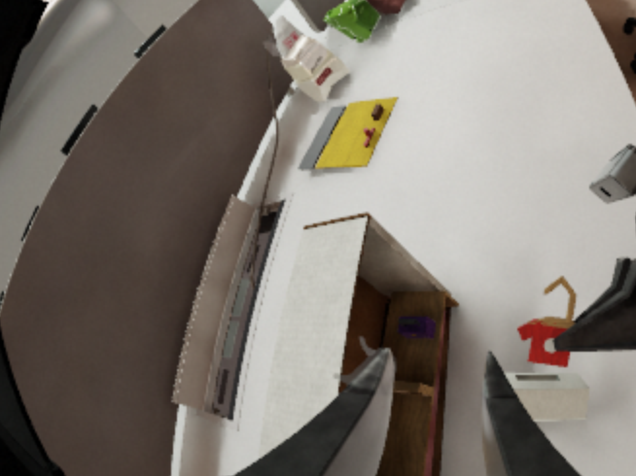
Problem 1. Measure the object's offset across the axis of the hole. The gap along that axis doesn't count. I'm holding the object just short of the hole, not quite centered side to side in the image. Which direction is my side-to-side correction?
Leftward.
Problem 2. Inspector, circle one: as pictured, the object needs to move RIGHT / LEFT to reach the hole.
Left
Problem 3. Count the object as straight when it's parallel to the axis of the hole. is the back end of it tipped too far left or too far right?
right
